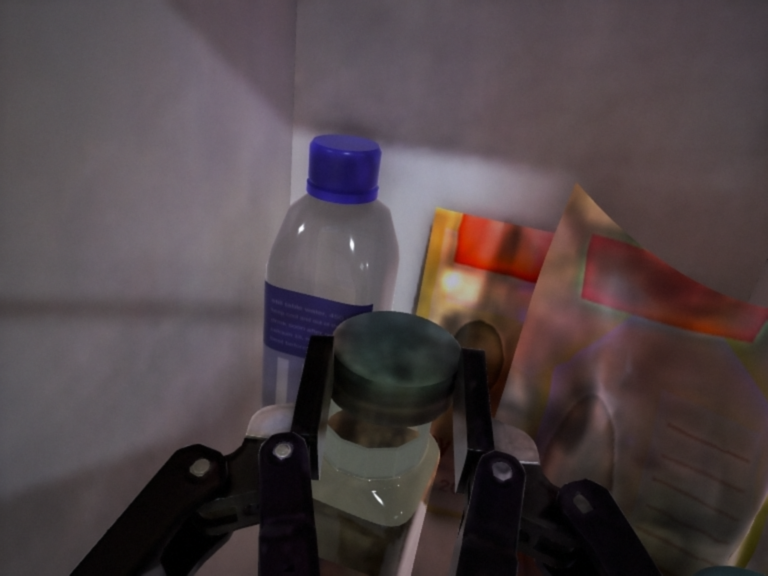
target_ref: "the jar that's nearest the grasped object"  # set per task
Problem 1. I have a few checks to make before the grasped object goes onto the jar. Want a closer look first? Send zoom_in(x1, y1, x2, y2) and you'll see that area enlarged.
zoom_in(220, 280, 470, 530)
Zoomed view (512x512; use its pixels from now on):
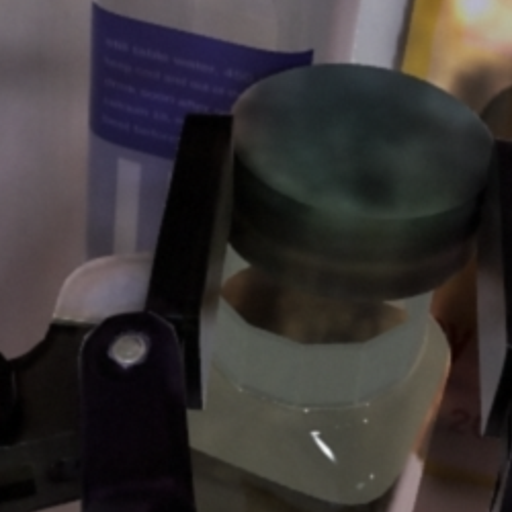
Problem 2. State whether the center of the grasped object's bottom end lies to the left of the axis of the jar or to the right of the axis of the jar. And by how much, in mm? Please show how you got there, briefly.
Lower end at [348, 210], jar at [317, 267]
Gap along the axis ≈ 10.2 mm
Pushed straight on, it lands at [341, 258]
Its miss has a component of 22.6 px right
Scale that way ≈ 5.92 px/mm
Offset = 22.6 / 5.92 = 3.8 mm
Answer: right, 3.8 mm
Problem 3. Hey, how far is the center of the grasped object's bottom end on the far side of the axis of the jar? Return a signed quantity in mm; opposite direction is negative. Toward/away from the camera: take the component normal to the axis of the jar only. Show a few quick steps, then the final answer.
Lower end at [348, 210], jar at [317, 267]
Gap along the axis ≈ 10.2 mm
Pushed straight on, it lands at [341, 258]
Its miss has a component of 12.8 px to the far side
Scale that way ≈ 3.85 px/mm
Offset = 12.8 / 3.85 = 3.3 mm
Answer: 3.3
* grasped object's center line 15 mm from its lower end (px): [361, 134]
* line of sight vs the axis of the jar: 50°
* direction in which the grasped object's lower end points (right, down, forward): [-0.13, 0.88, 0.45]
